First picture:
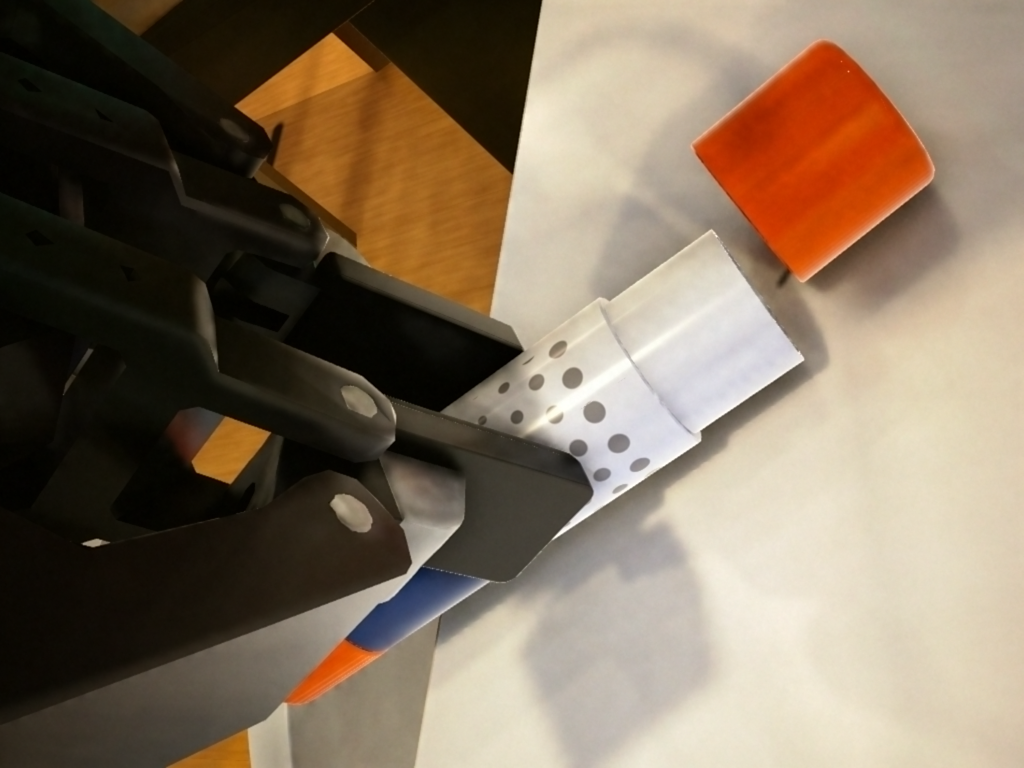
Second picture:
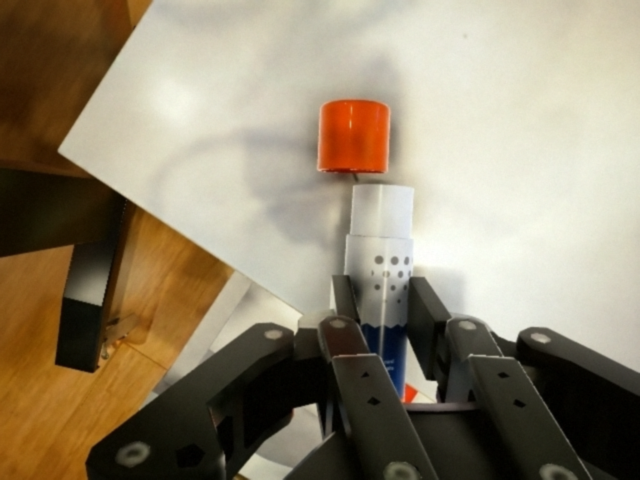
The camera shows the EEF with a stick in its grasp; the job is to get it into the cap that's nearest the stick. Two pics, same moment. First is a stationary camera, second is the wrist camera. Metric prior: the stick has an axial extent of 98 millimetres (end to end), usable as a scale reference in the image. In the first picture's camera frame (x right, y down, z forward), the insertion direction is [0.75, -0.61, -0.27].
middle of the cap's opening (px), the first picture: (745, 214)
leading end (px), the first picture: (757, 294)
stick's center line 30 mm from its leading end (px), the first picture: (593, 408)
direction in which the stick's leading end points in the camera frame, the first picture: [0.79, -0.56, -0.24]
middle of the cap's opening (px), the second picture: (352, 171)
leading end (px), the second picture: (383, 187)
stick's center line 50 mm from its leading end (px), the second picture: (375, 313)
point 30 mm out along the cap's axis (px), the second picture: (349, 248)
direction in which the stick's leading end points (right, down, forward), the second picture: [0.06, -1.00, -0.03]
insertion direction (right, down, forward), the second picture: [0.04, -0.99, -0.10]
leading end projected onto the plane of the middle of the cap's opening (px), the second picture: (383, 172)
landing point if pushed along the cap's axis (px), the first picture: (789, 269)
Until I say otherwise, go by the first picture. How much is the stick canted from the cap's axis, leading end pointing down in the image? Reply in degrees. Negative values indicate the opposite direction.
3
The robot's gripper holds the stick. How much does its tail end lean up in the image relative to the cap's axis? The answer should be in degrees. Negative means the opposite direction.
3
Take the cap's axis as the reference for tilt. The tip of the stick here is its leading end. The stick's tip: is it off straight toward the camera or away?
Away, by 2°.
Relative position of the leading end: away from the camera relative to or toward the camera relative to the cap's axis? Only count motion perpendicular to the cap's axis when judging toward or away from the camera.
toward
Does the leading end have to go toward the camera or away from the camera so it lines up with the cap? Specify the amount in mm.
away, 7.1 mm
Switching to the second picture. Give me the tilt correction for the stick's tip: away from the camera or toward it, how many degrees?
Toward the camera, 4°
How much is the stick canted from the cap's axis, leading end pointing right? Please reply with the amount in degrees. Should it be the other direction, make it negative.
1
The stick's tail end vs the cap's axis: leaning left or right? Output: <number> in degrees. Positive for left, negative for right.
1
